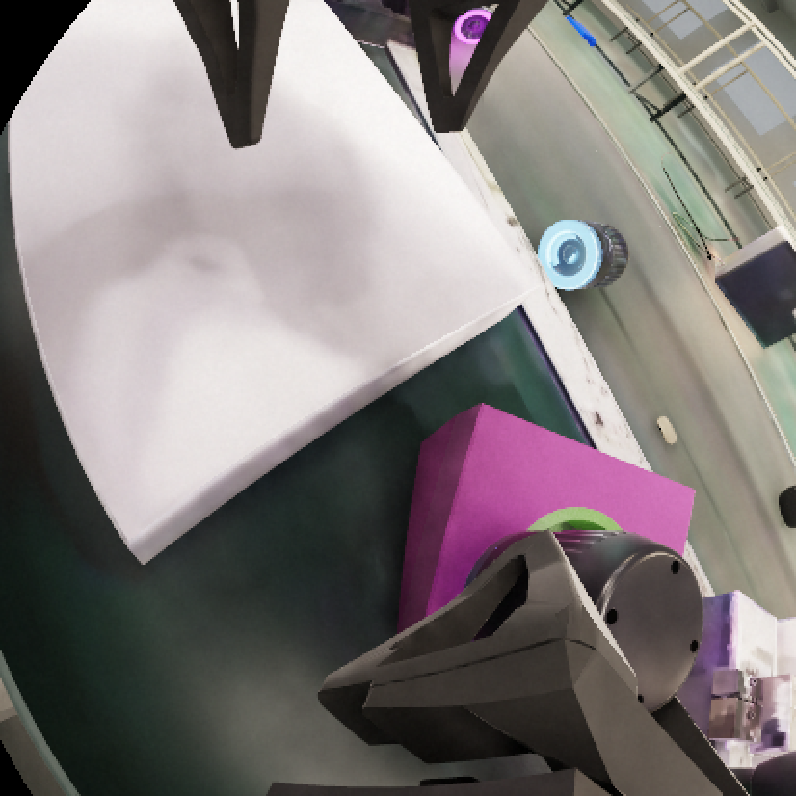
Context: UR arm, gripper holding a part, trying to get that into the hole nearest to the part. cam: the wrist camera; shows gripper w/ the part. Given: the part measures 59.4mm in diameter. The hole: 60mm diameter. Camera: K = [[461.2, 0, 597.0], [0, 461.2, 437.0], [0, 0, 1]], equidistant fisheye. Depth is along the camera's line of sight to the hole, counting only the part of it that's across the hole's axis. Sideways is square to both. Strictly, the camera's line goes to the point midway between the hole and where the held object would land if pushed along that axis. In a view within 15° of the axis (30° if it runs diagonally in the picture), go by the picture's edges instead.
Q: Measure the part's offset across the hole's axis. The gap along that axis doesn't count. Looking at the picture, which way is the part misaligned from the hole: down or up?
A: Down

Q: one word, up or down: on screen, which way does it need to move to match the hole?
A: up

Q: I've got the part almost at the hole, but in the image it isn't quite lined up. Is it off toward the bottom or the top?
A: bottom

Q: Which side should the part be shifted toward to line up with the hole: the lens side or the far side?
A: the far side

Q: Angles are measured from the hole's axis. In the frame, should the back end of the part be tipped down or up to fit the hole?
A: down

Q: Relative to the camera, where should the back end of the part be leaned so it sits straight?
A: Toward the camera
